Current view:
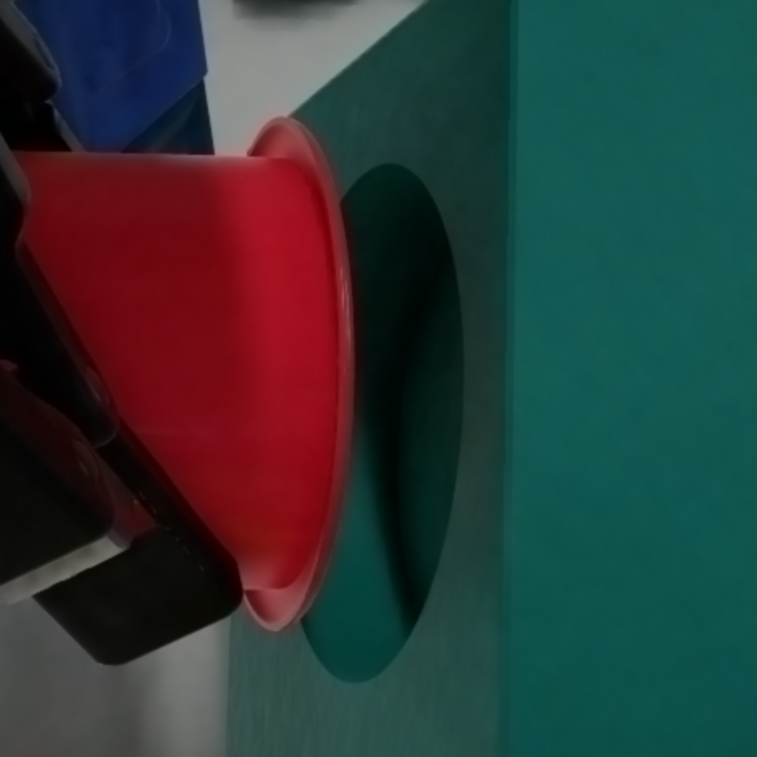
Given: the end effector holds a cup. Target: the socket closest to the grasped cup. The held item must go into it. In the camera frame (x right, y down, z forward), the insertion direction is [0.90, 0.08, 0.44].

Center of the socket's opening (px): (361, 421)
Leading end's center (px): (289, 374)
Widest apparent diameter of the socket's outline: 521 px
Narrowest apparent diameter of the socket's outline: 178 px
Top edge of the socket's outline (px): (382, 164)
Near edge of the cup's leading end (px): (360, 378)
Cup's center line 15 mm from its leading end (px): (180, 372)
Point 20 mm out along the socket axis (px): (225, 411)
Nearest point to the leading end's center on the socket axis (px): (277, 415)
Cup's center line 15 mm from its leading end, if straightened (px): (182, 365)
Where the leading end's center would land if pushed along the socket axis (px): (374, 381)
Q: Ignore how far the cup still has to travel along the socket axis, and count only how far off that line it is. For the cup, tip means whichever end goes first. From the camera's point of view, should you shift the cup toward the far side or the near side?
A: The far side
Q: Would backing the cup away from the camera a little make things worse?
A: No
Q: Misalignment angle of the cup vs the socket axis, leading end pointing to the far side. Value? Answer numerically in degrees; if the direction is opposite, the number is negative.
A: -3.5
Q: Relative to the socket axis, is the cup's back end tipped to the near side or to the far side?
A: Far side
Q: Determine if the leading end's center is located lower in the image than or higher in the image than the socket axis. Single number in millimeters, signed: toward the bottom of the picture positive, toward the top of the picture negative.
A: -6
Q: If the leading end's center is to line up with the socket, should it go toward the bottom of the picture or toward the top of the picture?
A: Down
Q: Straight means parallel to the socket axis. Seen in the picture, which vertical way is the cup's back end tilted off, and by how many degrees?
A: Down, 3.8°
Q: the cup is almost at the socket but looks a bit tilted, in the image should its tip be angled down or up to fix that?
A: its tip should be angled down.
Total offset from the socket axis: 7 mm
